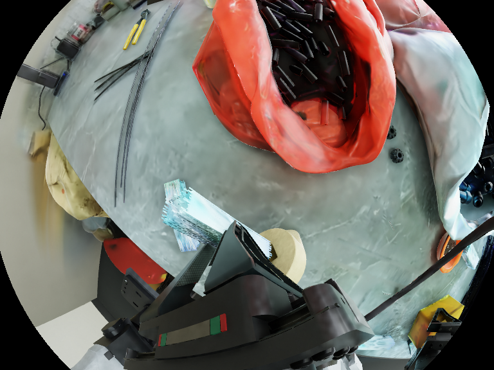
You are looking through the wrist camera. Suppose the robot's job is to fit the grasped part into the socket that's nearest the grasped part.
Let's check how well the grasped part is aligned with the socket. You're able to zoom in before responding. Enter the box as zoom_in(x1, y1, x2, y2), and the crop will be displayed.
zoom_in(190, 150, 330, 290)
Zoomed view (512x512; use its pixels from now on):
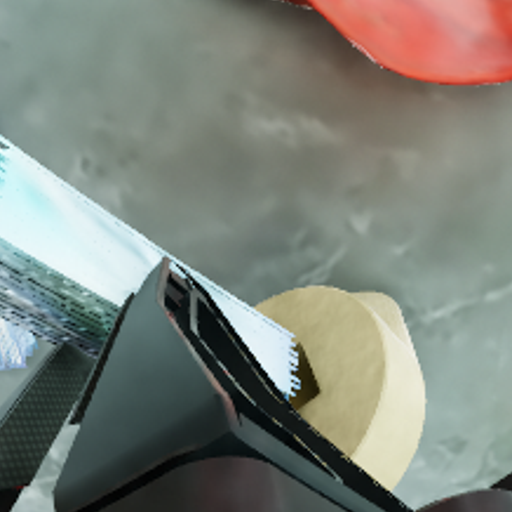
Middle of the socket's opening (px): [269, 395]
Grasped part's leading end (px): [256, 377]
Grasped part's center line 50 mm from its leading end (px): [130, 312]
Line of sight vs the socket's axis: 47°
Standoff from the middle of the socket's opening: 3.4 mm
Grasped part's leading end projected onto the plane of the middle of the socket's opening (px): [264, 383]
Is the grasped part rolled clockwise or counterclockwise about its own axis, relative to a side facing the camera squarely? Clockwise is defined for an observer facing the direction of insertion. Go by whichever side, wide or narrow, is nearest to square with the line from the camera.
Counterclockwise
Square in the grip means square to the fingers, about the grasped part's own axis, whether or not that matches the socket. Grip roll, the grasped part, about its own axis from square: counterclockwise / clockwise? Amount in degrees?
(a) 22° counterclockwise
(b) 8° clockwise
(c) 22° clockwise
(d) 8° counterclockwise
c
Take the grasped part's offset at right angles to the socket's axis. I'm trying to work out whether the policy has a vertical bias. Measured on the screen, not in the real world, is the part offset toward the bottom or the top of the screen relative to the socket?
Top
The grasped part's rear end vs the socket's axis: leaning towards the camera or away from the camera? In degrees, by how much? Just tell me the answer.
Towards, 13°
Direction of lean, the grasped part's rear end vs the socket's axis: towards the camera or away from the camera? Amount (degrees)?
Towards, 13°
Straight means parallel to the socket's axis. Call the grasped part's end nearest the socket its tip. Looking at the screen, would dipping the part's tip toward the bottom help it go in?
Yes
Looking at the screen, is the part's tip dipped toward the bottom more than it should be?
No
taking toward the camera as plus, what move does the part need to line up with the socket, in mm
+4.4 mm
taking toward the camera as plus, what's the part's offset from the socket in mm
-4.4 mm
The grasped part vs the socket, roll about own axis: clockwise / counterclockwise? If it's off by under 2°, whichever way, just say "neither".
Clockwise
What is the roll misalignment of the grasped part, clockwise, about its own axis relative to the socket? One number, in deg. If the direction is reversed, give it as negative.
23
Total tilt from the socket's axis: 15°
